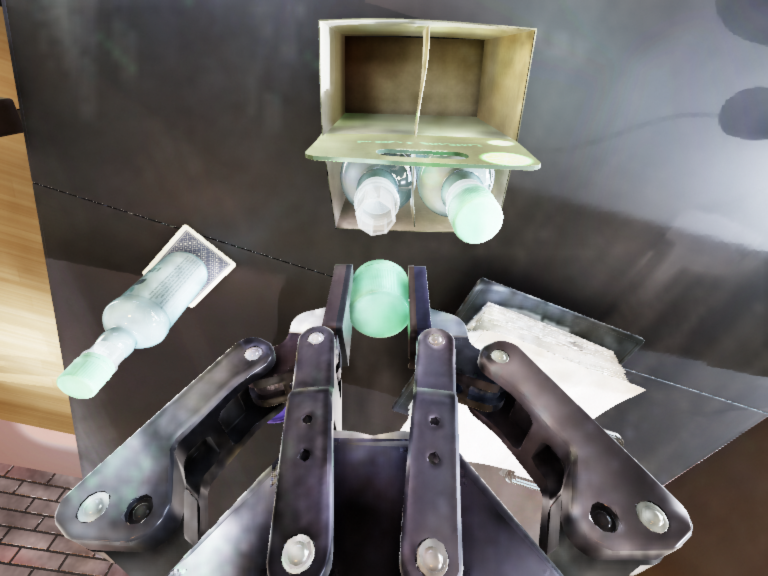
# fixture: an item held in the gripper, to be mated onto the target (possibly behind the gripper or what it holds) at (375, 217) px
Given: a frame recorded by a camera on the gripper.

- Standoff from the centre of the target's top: 35.2 mm
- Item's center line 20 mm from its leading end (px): (379, 311)
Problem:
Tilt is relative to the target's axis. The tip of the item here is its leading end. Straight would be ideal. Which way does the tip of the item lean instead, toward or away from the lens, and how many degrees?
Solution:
Toward the lens, 2°
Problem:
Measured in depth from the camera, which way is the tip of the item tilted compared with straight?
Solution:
Toward the camera
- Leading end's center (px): (380, 283)
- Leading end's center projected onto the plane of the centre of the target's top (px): (381, 247)
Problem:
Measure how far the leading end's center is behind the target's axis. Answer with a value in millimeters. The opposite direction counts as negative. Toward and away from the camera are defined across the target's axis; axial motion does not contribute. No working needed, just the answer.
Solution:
16.6
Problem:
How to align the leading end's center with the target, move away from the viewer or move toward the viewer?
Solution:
Toward
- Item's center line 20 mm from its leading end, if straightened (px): (379, 310)
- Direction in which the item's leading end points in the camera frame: [0.01, -0.58, 0.81]
